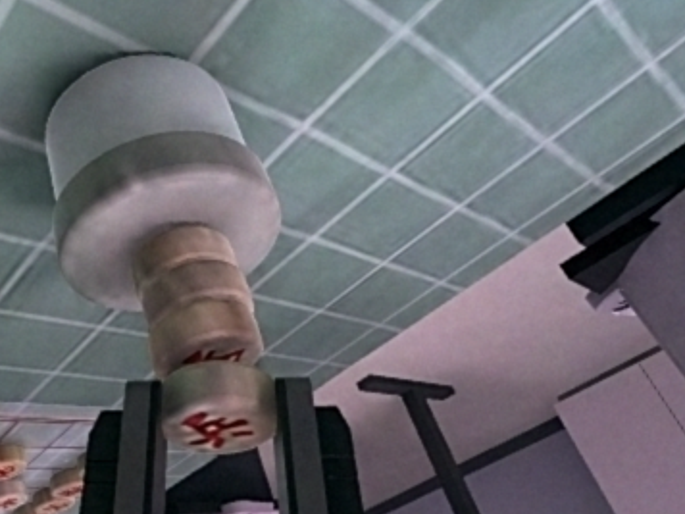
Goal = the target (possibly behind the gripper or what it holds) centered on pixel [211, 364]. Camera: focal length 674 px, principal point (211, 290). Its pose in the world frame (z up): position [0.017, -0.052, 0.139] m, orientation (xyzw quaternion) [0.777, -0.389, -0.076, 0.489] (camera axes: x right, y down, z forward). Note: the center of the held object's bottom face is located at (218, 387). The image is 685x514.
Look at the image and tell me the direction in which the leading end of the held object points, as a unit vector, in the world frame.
[0.11, -0.24, -0.96]
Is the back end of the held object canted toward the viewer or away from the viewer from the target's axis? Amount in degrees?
7° toward
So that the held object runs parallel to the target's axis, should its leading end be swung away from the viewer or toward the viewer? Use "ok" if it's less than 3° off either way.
Toward
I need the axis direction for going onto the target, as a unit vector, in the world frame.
[0.00, 0.00, -1.00]
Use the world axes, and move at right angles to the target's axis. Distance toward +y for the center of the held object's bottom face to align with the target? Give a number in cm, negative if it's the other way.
-0.19
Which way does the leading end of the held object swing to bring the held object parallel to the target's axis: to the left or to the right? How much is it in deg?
14° left
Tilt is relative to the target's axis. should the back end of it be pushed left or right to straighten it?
right
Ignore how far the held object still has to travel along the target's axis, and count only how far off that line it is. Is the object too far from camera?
No
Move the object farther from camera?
Yes
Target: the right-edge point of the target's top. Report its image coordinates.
(264, 348)
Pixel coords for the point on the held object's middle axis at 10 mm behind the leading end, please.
(219, 431)
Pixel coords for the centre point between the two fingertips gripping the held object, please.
(219, 428)
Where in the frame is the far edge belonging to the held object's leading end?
(224, 414)
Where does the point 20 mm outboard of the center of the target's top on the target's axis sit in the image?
(236, 449)
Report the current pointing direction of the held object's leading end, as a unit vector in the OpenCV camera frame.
[-0.01, -0.80, 0.60]
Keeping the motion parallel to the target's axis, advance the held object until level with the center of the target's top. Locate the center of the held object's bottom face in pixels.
(210, 360)
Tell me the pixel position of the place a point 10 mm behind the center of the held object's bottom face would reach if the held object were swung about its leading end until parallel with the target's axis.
(231, 431)
